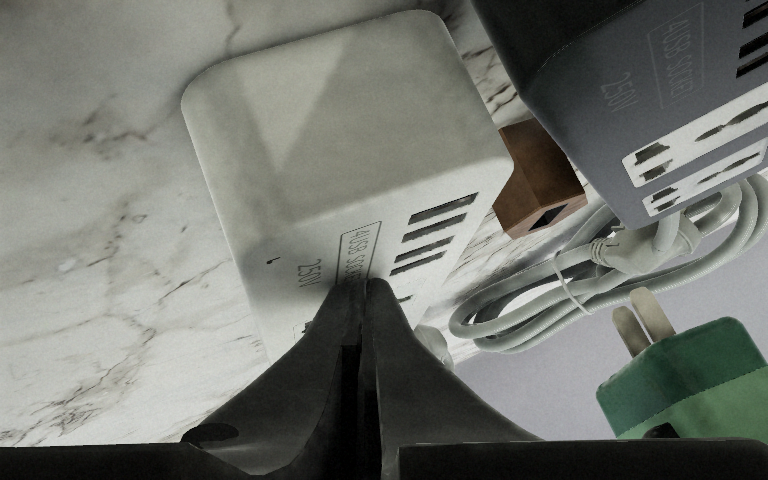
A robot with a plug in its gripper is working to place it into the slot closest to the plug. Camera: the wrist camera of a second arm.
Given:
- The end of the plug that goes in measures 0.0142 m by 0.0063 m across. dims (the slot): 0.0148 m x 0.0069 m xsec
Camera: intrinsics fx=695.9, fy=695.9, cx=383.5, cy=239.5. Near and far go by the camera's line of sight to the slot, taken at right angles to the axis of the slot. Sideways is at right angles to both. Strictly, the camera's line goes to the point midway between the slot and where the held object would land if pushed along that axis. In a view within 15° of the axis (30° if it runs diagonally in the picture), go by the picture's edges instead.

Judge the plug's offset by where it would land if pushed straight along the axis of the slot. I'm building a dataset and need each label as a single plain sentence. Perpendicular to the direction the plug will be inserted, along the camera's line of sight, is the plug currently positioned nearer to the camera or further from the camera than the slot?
It is positioned further from the camera.
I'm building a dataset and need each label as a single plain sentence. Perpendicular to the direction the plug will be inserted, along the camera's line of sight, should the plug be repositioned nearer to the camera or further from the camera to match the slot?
It should be repositioned nearer to the camera.
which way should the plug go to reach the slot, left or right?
left
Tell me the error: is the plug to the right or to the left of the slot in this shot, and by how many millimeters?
To the right, 9 millimeters
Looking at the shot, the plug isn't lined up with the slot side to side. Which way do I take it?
Left
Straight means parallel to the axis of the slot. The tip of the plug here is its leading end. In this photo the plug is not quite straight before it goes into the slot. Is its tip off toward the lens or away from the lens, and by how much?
Away from the lens, 8°
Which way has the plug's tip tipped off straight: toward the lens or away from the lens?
Away from the lens, by 8°.
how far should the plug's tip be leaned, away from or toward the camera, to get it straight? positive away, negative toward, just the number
-8°
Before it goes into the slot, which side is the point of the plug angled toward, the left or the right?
It's angled toward the left.
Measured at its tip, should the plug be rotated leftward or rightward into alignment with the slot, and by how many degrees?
Rightward, 2°
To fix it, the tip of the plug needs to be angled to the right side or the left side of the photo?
It needs to be angled to the right side.
